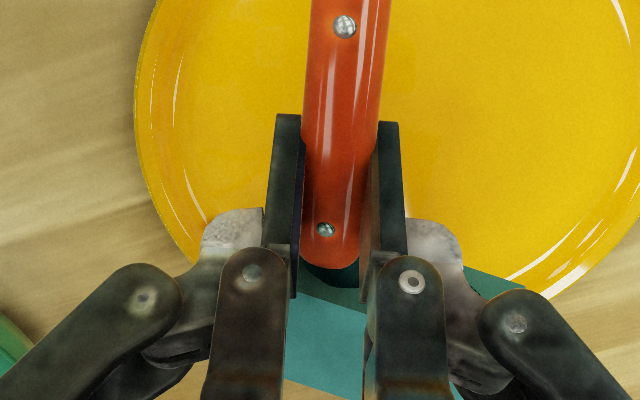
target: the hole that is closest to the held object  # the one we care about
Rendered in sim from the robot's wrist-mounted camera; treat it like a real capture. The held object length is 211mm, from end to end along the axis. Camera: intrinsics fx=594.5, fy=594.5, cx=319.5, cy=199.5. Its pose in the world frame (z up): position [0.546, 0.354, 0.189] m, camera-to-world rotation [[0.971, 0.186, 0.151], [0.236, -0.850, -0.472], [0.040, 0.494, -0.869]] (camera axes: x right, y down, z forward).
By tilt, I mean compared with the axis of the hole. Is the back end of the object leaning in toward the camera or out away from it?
away

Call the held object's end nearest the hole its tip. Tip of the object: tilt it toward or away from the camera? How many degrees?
Away, 4°

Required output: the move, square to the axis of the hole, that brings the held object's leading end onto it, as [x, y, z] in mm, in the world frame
[3.0, 0.1, -0.2]

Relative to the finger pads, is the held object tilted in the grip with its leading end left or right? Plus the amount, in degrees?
1° right

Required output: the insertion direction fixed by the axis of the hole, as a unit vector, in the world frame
[0.00, -0.95, -0.30]

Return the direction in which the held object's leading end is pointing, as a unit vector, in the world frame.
[0.19, -0.97, -0.17]

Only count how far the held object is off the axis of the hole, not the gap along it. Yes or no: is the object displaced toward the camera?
Yes

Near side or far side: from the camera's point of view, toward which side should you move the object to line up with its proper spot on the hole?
Far side

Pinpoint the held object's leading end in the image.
(326, 261)

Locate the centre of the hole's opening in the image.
(337, 263)

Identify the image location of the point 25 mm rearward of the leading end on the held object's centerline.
(333, 186)

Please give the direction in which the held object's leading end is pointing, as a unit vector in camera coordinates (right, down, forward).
[-0.05, 0.77, 0.63]

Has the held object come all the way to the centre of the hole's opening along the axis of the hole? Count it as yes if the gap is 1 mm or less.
yes

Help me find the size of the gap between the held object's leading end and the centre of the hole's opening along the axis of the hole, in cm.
0.04

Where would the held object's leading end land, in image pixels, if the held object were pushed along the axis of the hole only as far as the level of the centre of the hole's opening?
(326, 262)

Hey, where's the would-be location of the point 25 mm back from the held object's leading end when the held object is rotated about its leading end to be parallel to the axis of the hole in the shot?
(353, 198)

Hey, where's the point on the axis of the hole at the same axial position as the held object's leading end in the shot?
(337, 262)
